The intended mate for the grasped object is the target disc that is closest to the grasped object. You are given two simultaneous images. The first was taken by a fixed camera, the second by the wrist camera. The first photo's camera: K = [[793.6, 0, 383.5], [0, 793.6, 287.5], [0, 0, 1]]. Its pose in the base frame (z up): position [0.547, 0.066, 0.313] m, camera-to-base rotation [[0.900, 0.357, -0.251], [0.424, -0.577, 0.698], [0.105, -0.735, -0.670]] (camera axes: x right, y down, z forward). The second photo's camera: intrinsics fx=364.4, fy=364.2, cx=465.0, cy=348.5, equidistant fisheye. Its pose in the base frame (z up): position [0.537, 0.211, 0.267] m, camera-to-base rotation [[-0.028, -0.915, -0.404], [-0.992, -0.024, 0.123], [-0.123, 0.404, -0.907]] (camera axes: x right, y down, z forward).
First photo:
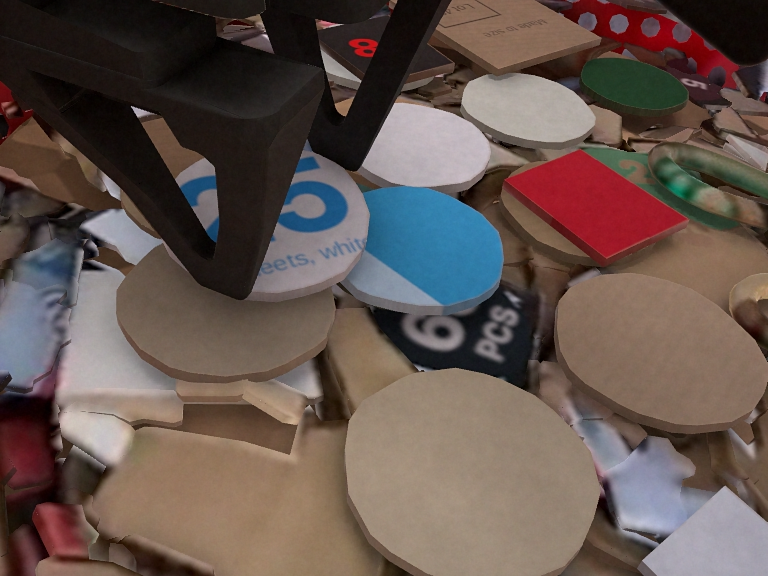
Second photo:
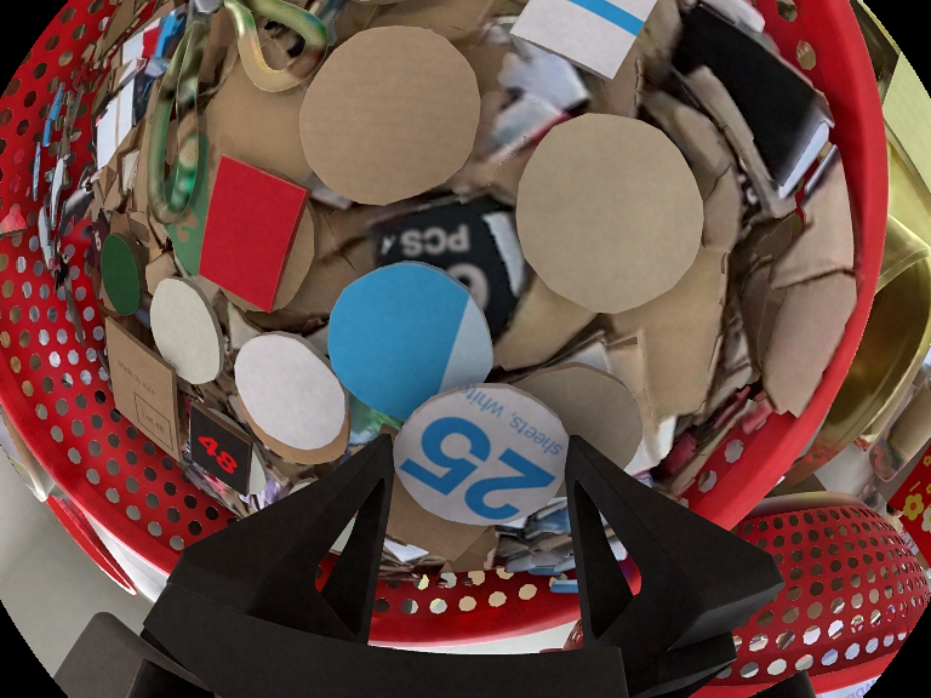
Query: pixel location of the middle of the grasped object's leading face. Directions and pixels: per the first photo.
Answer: [269, 220]

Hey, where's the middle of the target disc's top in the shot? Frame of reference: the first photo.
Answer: [229, 294]

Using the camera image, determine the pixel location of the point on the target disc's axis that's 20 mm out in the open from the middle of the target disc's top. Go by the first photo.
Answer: [227, 234]

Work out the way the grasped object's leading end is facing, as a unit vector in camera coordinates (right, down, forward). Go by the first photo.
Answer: [-0.15, 0.64, 0.75]

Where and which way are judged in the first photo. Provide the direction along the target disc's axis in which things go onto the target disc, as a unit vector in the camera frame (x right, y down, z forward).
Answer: [-0.11, 0.73, 0.67]

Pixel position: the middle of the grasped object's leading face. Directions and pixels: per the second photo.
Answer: [481, 459]

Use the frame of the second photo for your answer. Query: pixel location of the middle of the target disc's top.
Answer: [563, 442]

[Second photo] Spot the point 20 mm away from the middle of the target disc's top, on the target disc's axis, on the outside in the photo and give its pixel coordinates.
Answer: [569, 484]

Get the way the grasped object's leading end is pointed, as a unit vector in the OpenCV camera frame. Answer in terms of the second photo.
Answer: [0.03, -0.32, 0.95]

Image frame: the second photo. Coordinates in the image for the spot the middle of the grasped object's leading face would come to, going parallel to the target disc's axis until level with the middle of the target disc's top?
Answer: [482, 451]

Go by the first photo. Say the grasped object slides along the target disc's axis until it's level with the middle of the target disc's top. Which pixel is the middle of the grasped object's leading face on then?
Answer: [268, 231]

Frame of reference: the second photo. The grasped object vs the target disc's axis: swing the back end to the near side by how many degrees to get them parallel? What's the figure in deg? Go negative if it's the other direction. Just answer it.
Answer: -5.0

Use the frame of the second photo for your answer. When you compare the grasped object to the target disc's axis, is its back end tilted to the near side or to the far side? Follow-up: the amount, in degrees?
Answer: 5.0° to the near side

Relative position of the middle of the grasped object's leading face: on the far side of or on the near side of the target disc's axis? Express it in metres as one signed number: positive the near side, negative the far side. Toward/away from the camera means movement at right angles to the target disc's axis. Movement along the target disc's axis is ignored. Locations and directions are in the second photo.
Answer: -0.0031

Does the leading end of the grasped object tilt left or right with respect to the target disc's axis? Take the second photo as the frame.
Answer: left

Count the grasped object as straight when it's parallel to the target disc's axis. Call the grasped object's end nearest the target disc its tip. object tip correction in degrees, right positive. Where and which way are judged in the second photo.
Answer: 5.6

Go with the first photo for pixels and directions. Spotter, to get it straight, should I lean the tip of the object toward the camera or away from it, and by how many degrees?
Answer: Toward the camera, 7.3°

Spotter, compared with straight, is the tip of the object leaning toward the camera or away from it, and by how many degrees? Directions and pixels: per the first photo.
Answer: Away from the camera, 7.3°
